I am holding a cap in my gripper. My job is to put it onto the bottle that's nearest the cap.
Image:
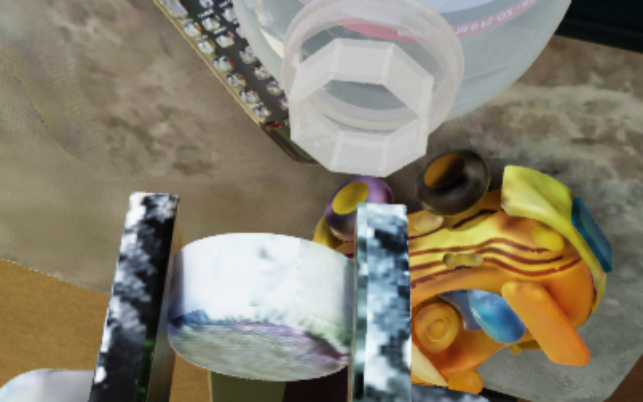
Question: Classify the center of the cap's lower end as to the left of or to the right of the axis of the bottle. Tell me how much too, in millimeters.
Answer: 7 mm left
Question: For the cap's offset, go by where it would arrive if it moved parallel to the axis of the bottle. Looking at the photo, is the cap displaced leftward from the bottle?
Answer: Yes
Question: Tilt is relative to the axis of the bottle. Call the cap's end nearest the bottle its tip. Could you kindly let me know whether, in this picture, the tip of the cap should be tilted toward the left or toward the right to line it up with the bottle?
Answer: The tip should be tilted toward the right.
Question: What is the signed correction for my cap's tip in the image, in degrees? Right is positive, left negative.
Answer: 9°
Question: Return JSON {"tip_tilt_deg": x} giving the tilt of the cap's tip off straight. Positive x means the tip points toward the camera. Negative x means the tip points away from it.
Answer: {"tip_tilt_deg": 13}
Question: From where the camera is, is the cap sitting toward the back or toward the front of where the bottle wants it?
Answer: back
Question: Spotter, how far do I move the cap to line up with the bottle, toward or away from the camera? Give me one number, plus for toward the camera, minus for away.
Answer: +9 mm
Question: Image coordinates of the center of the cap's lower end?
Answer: (266, 275)
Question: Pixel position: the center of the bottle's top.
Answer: (357, 126)
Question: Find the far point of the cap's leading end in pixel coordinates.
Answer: (255, 311)
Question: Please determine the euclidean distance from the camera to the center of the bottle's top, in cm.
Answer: 15.5 cm
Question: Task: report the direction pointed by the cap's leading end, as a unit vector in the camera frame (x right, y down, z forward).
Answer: [0.10, -0.85, 0.52]
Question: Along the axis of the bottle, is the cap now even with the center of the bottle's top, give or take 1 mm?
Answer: no
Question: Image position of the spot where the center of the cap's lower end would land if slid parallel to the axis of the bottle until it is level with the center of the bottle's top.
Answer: (299, 154)
